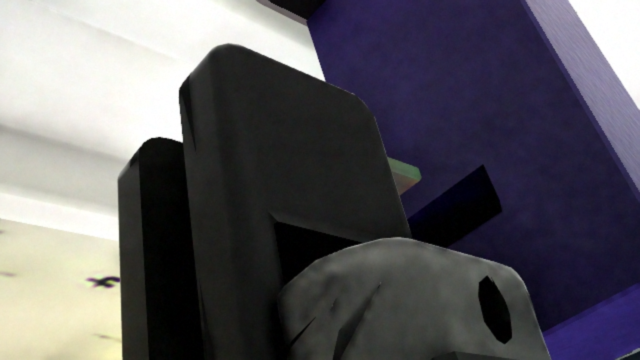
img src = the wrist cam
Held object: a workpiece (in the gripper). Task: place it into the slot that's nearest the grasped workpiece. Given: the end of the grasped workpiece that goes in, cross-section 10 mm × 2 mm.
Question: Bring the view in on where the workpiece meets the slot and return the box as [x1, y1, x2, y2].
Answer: [310, 70, 570, 330]
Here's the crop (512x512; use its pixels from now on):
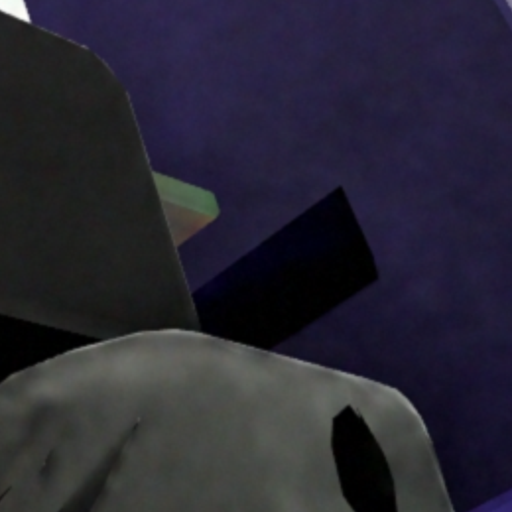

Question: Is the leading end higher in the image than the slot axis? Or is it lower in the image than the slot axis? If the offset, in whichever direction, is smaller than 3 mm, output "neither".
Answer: neither

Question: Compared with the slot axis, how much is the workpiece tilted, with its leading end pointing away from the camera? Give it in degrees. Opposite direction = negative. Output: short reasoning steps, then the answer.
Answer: If it were straight, the workpiece would be seen about 44° from end-on
It's seen about 44° from end-on
Its tail end leans 44 - 44 = 0°
=> 0

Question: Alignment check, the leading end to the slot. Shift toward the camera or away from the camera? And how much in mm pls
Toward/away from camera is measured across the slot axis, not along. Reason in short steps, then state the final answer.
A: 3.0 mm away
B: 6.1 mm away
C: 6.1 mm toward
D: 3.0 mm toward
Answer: Leading end at [165, 243], slot at [273, 289]
Gap along the axis ≈ 5.0 mm
Pushed straight in, it lands at [212, 258]
Its miss has a component of 68.4 px away from the camera
Scale that way ≈ 11.14 px/mm
Offset = 68.4 / 11.14 = 6.1 mm
=> C

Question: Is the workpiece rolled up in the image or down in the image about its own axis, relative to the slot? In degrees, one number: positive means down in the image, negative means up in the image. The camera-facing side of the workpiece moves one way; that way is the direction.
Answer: 1
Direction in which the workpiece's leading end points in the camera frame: [0.74, 0.22, 0.63]
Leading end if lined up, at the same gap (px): [227, 275]
